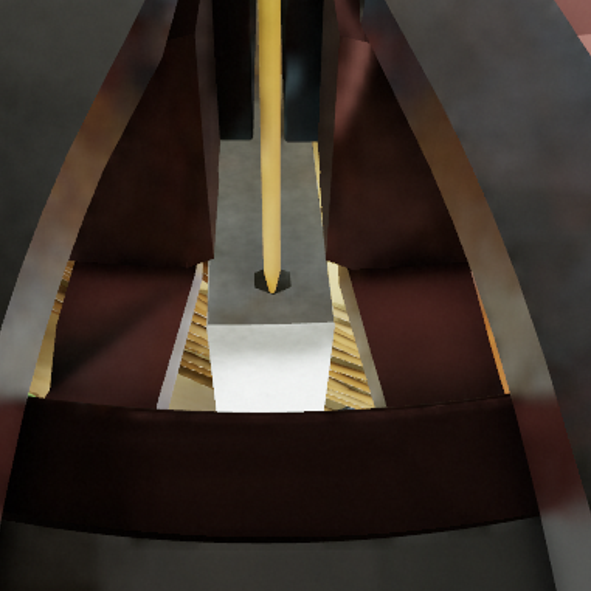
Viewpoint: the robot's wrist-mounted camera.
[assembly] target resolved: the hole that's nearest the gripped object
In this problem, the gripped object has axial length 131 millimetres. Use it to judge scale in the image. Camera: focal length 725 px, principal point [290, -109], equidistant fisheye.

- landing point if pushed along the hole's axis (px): [272, 296]
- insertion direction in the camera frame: [-0.02, 0.92, 0.39]
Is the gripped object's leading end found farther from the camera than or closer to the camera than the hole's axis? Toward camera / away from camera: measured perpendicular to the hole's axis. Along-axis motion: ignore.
closer
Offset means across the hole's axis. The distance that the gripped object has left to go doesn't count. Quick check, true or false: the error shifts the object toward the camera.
True
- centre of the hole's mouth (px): [272, 280]
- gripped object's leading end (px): [272, 290]
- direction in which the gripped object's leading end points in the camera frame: [-0.01, 0.92, 0.38]
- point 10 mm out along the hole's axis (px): [272, 255]
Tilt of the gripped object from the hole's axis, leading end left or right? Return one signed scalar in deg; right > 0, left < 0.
1
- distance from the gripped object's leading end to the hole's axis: 5 mm
